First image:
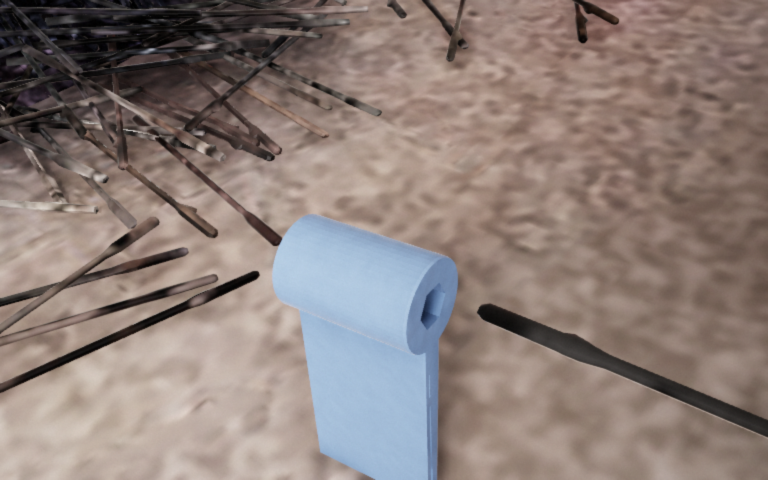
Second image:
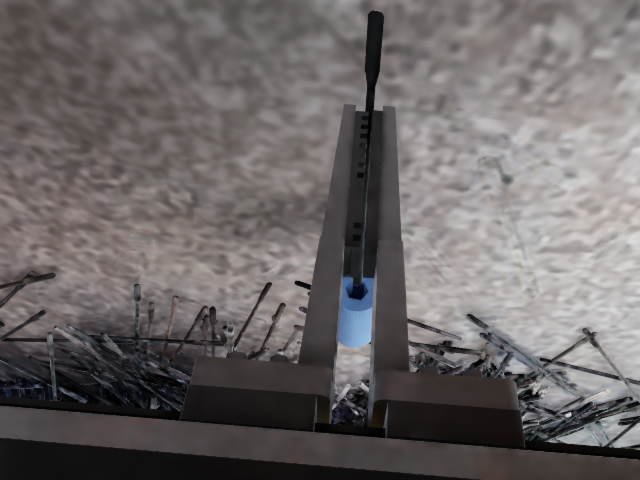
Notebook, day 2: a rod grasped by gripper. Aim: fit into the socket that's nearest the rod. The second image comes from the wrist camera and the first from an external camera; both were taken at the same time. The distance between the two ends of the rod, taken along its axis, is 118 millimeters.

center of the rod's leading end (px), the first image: (479, 309)
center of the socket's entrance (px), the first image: (433, 306)
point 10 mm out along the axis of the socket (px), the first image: (478, 322)
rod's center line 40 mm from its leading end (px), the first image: (693, 398)
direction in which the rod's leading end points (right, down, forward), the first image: [-0.84, -0.34, 0.42]
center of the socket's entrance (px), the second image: (356, 290)
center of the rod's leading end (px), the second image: (356, 284)
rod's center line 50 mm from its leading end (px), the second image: (363, 196)
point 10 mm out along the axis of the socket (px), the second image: (357, 277)
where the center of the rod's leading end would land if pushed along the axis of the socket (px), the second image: (355, 297)
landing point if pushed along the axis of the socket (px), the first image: (432, 292)
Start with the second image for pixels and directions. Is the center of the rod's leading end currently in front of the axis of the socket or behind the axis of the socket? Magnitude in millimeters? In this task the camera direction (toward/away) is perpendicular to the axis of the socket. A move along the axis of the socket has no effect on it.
in front, 3.6 mm
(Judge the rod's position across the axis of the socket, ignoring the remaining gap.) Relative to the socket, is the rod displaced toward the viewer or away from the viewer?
Toward the viewer
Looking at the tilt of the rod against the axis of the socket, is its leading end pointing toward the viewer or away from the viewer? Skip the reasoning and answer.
toward
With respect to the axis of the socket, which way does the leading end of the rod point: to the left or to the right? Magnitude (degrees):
0°
